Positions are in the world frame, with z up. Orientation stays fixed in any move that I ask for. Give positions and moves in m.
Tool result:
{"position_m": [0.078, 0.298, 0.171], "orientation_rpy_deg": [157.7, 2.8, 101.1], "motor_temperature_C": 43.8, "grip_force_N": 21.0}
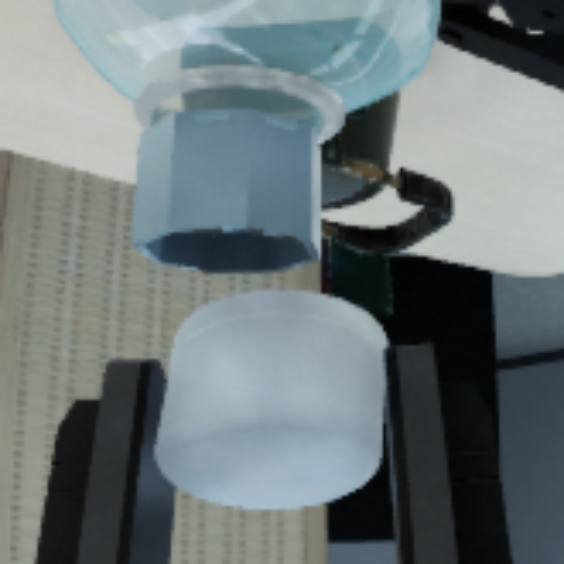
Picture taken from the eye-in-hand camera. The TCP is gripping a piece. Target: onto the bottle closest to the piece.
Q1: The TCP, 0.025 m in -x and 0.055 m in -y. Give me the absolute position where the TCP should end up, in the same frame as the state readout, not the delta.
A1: [0.053, 0.243, 0.171]
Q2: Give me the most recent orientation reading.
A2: [157.7, 2.8, 101.1]
